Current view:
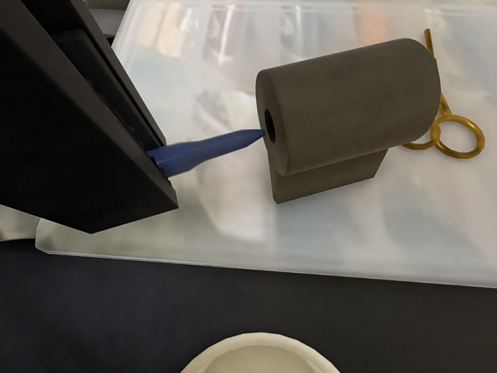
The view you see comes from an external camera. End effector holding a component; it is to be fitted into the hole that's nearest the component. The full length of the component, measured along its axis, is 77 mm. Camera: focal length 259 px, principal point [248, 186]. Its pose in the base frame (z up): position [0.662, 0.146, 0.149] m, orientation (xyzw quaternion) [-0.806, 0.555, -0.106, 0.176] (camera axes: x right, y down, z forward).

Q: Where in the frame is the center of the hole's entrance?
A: [269, 126]
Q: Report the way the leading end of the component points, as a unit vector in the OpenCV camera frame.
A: [0.95, -0.30, 0.03]
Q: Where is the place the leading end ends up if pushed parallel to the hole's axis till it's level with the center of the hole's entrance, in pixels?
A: [274, 129]
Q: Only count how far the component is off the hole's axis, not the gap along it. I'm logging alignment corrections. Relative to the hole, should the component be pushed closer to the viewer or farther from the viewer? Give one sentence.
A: It should be pushed farther from the viewer.
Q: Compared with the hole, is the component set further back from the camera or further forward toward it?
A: Further forward
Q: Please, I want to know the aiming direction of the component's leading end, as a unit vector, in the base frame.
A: [0.61, -0.79, 0.07]
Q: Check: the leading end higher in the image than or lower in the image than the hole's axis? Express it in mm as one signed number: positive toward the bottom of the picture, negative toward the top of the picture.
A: 1.4
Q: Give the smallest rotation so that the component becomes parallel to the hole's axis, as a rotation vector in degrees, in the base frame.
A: [3, 2, -1]
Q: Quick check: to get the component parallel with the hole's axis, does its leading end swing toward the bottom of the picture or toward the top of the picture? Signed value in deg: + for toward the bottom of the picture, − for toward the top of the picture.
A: 3
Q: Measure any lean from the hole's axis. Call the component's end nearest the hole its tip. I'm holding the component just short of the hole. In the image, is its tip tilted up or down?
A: Up
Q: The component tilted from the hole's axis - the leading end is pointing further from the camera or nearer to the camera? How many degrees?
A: Nearer, 3°
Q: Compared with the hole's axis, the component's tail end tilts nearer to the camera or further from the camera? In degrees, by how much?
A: Further, 3°
